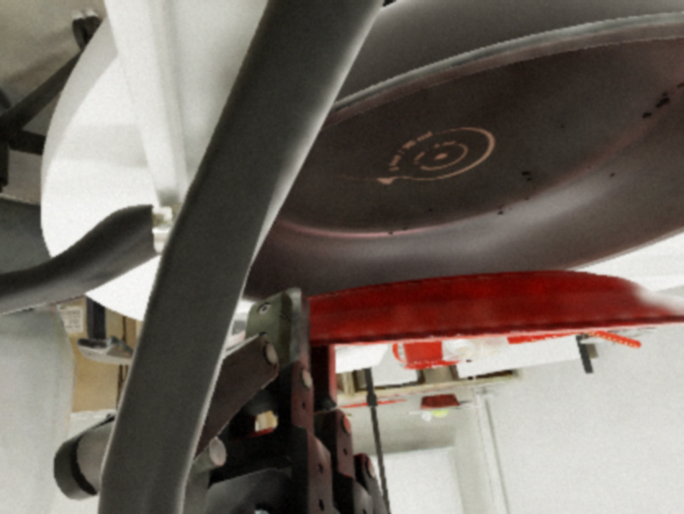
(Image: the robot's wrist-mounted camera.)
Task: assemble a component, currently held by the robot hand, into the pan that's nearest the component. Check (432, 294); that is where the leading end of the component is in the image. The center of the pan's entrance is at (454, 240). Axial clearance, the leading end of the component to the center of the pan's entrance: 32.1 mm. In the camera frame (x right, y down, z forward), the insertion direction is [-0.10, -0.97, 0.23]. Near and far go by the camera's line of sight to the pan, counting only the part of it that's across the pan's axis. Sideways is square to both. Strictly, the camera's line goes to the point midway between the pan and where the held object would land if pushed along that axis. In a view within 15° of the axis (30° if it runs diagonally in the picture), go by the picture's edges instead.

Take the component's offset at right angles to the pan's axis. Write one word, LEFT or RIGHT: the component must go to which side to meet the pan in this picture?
RIGHT
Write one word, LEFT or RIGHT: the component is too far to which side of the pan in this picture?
LEFT
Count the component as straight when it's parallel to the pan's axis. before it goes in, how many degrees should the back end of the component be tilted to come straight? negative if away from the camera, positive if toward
+7°
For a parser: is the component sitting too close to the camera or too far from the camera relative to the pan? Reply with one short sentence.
It is too close to the camera.
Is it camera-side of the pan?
Yes.
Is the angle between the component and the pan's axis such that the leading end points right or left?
Right
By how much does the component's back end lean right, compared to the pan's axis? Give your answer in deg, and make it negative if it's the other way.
-5
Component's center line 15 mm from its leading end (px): (434, 322)
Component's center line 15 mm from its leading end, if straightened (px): (437, 321)
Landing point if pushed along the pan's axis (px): (422, 239)
